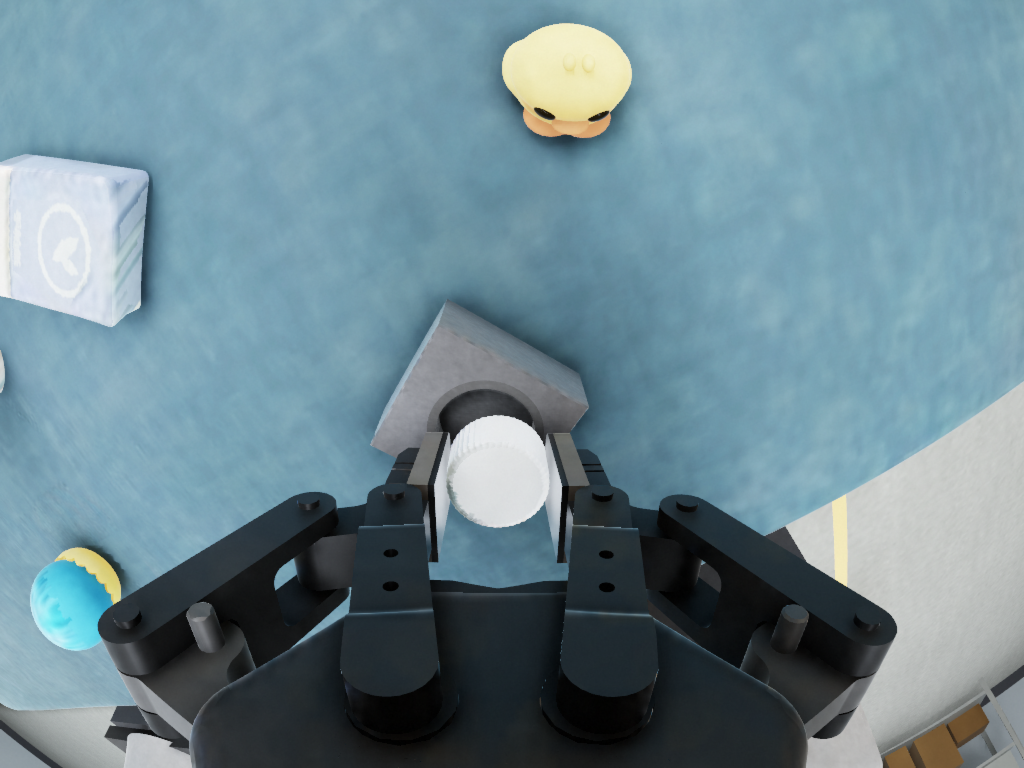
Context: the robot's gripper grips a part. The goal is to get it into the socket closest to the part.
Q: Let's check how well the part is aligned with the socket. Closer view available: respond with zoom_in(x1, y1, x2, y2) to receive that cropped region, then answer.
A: zoom_in(380, 340, 590, 550)
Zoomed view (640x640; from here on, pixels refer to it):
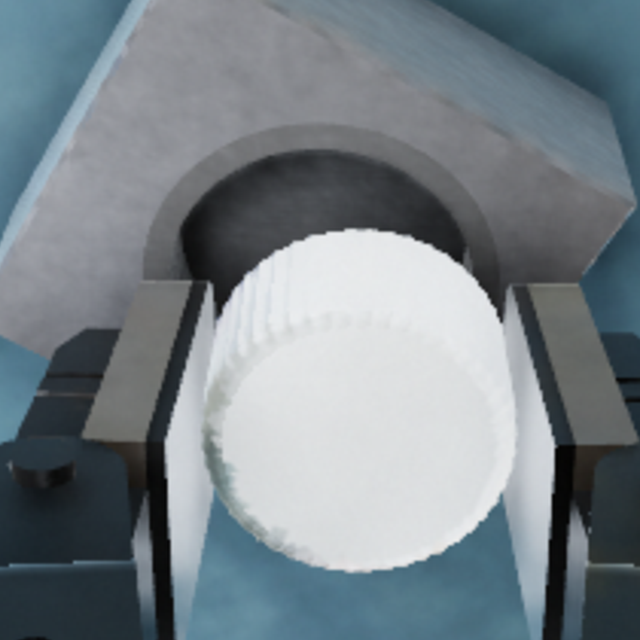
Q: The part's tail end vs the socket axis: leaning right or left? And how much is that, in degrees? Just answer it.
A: 0 degrees
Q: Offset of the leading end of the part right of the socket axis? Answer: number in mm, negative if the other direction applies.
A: 4.2
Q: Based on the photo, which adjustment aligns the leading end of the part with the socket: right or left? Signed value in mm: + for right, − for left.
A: -4.2
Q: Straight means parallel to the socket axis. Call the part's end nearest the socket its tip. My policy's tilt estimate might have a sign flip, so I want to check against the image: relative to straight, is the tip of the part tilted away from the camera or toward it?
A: The tip is tilted away from the camera.
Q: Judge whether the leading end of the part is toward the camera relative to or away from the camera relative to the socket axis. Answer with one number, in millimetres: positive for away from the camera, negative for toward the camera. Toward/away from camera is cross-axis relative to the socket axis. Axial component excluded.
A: 6.2
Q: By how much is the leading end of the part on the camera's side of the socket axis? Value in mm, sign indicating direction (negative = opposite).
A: -6.2
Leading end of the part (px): (359, 363)
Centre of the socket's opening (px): (320, 284)
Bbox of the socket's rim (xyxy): [169, 149, 471, 406]
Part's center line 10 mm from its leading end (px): (358, 412)
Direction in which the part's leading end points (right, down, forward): [-0.02, -0.33, 0.94]
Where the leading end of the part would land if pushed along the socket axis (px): (359, 337)
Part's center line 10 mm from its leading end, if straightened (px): (358, 422)
